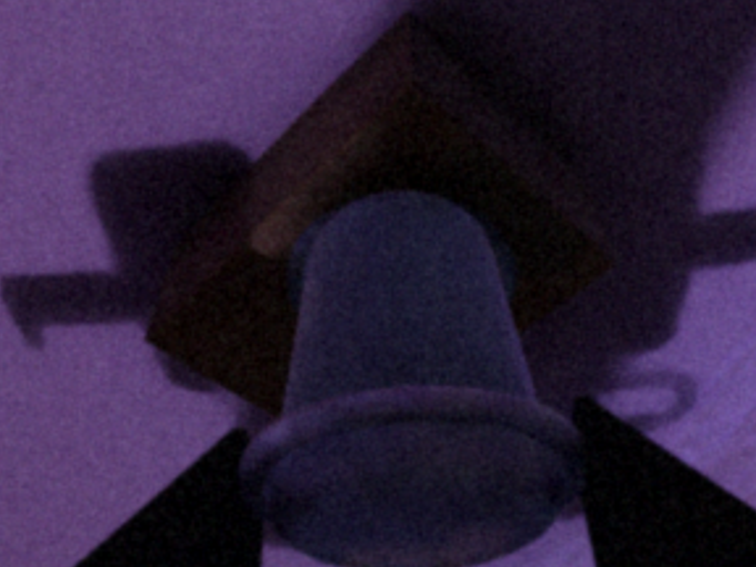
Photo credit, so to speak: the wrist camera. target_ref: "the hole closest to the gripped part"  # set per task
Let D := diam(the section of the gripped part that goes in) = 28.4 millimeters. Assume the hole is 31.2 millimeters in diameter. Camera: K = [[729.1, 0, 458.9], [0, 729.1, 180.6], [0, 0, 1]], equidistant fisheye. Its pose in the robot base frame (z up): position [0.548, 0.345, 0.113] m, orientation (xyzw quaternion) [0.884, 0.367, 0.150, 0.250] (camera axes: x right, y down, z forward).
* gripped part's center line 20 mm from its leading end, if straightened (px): (404, 356)
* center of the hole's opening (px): (401, 286)
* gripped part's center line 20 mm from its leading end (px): (407, 368)
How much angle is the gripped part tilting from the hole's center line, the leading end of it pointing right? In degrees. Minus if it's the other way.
-1
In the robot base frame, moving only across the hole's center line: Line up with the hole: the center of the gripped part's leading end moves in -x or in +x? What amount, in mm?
8.2 mm +x
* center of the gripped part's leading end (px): (400, 251)
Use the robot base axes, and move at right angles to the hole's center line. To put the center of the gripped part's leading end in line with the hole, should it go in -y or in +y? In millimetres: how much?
8.2 mm -y
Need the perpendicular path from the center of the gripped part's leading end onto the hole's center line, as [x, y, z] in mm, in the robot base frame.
[8.2, -8.2, 0.0]
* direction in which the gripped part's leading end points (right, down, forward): [-0.09, -0.65, 0.76]
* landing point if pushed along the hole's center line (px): (400, 227)
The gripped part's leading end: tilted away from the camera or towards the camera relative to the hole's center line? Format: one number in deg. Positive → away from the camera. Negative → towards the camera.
-7
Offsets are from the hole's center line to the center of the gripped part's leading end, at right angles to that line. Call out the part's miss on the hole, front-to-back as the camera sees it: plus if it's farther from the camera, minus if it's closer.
-11.6 mm
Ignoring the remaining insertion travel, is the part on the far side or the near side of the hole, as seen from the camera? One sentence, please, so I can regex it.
It is on the near side.
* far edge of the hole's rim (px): (404, 354)
